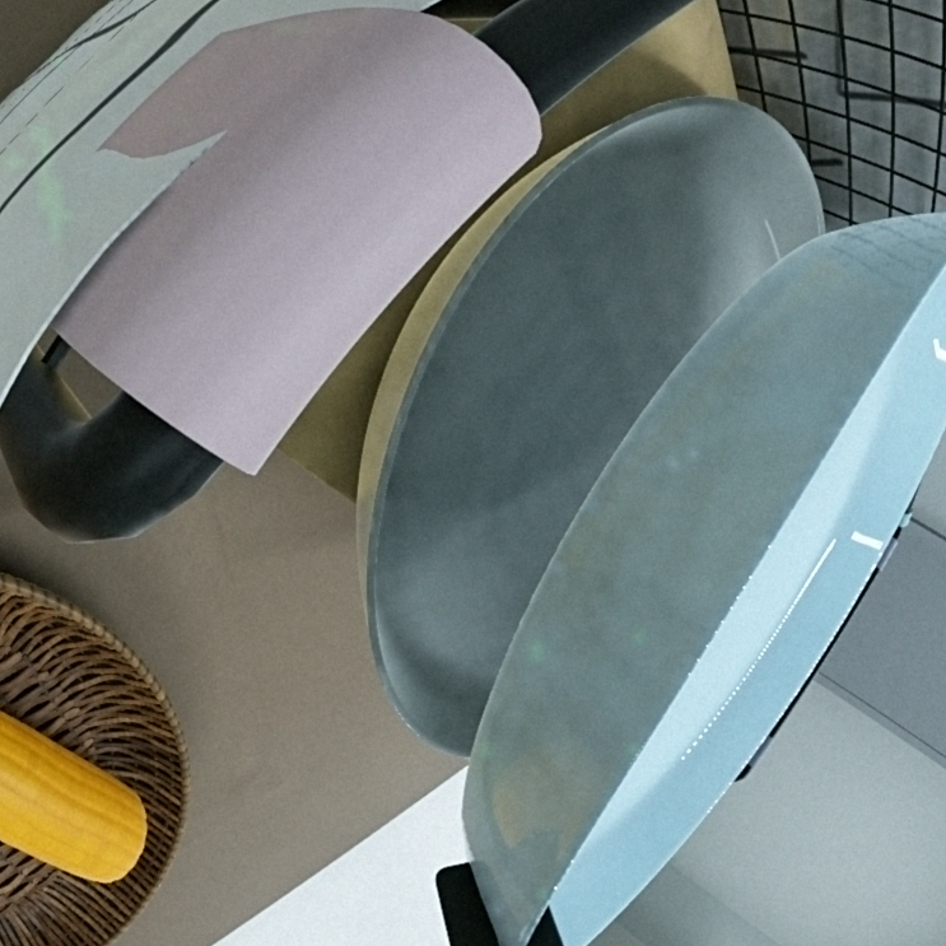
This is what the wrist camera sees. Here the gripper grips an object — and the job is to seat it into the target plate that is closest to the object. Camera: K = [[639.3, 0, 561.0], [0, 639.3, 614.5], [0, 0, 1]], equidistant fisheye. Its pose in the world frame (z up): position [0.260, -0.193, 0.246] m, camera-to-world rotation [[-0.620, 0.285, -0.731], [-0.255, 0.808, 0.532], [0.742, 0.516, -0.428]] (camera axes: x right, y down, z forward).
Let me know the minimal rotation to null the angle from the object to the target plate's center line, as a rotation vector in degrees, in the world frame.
[2, 1, 0]
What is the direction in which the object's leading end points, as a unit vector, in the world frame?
[0.01, -0.03, -1.00]
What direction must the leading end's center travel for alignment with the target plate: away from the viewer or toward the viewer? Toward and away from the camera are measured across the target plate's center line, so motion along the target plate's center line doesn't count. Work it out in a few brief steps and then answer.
Leading end at (725,583), target plate at (670,466)
Gap along the axis ≈ 31.7 mm
Pushed straight in, it lands at (615,518)
Its miss has a component of 23.9 px toward the viewer
Scale that way ≈ 1.69 px/mm
Offset = 23.9 / 1.69 = 14.1 mm
Answer: away
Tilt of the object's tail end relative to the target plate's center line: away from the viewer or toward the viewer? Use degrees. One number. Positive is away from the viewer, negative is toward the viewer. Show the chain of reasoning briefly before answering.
If it were straight, the object would be seen about 75° from end-on
It's seen about 77° from end-on
Its tail end leans 77 - 75 = 2° away from the viewer, so its leading end points toward the viewer
Answer: 2
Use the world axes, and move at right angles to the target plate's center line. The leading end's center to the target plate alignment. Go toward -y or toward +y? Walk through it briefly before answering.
Move toward the bottom of the picture ≈ -18.1 mm, along [0.36, 0.93, 0.00]
Move away from the viewer ≈ 14.2 mm, along [-0.93, 0.36, 0.00]
y: -18.1 × 0.93 + 14.2 × 0.36 = -11.7 mm
Answer: -y
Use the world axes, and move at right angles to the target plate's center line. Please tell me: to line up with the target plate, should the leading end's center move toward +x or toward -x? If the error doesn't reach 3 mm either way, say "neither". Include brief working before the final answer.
Move toward the bottom of the picture ≈ -18.1 mm, along [0.36, 0.93, 0.00]
Move away from the viewer ≈ 14.2 mm, along [-0.93, 0.36, 0.00]
x: -18.1 × 0.36 + 14.2 × -0.93 = -19.7 mm
Answer: -x
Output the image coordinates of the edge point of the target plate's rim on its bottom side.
(514,749)
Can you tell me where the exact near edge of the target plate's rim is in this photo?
(449,320)
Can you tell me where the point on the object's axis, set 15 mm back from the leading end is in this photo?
(781,620)
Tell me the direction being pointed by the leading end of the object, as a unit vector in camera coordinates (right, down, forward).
[-0.74, -0.53, 0.40]
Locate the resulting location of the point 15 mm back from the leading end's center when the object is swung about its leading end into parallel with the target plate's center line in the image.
(781,618)
